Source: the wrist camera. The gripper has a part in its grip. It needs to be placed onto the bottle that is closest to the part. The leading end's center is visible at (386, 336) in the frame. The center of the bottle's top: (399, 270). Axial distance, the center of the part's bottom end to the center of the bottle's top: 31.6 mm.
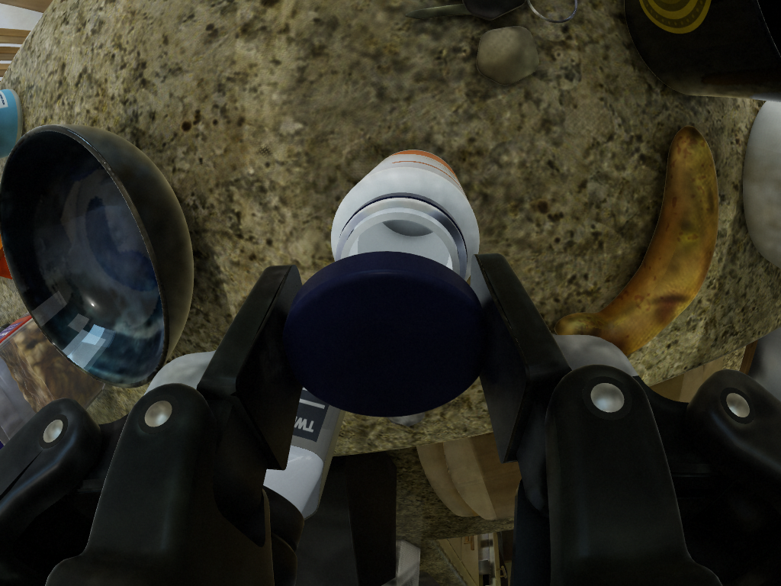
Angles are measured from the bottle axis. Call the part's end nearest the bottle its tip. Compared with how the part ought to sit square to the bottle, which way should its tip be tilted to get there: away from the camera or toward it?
Away from the camera
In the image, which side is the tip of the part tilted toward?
Left
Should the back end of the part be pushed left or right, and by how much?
Left, 7.4°
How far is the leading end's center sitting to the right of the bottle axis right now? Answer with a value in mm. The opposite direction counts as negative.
0.0
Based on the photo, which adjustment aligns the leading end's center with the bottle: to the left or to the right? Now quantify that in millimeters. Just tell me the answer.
0.0 mm
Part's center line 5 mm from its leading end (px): (386, 355)
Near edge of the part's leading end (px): (405, 251)
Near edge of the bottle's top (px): (410, 212)
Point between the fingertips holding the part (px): (386, 296)
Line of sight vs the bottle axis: 24.3°
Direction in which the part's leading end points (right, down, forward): [-0.01, -0.60, 0.80]
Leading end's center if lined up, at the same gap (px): (386, 336)
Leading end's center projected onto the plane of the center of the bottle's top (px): (399, 270)
